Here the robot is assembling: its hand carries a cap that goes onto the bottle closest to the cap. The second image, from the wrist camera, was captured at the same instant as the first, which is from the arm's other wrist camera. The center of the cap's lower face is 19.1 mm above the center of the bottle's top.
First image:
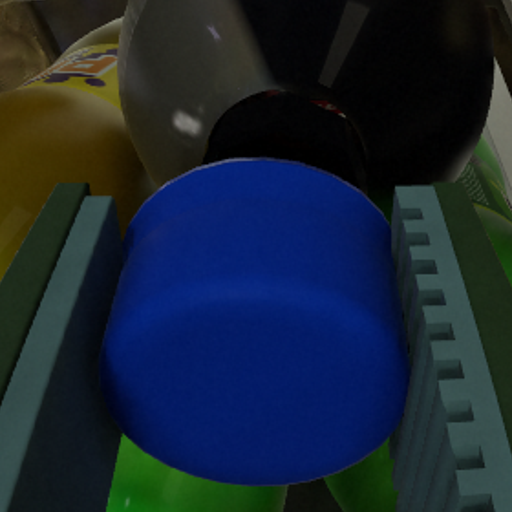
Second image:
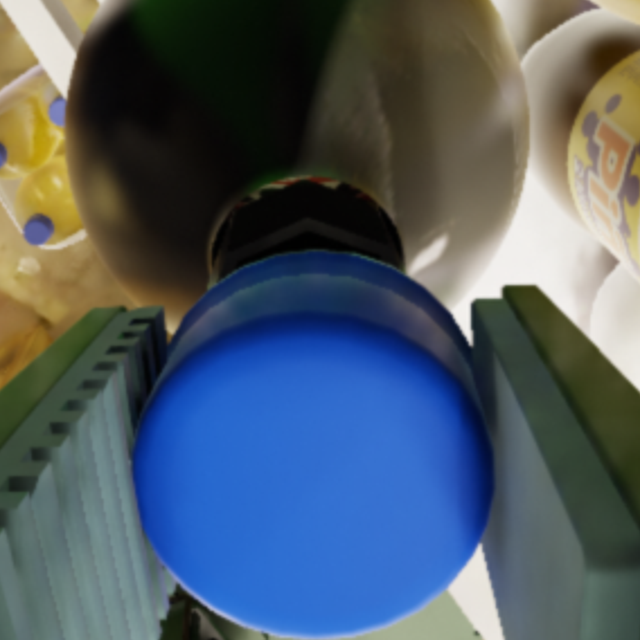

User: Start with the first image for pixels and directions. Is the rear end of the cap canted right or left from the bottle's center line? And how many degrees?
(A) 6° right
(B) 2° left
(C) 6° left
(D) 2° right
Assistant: A

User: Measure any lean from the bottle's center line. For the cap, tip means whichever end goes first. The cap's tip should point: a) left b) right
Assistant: b

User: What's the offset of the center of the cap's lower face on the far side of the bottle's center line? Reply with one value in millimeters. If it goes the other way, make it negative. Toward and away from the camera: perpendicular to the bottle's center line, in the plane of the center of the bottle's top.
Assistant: 0.0

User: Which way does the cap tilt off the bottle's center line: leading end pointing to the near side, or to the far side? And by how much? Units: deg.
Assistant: near side, 9°

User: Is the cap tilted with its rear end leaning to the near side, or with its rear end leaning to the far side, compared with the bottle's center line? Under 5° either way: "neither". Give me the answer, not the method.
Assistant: far side
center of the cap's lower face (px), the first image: [260, 279]
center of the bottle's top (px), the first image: [275, 209]
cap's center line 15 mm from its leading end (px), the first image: [254, 380]
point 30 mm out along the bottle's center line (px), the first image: [248, 335]
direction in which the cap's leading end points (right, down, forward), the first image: [0.03, -0.52, 0.85]
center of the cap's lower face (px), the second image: [319, 409]
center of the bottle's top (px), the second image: [311, 322]
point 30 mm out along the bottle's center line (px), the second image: [324, 475]
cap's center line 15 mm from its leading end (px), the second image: [312, 478]
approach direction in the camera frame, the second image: [-0.10, -0.48, 0.87]
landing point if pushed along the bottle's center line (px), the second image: [311, 322]
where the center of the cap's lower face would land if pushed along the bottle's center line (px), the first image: [275, 208]
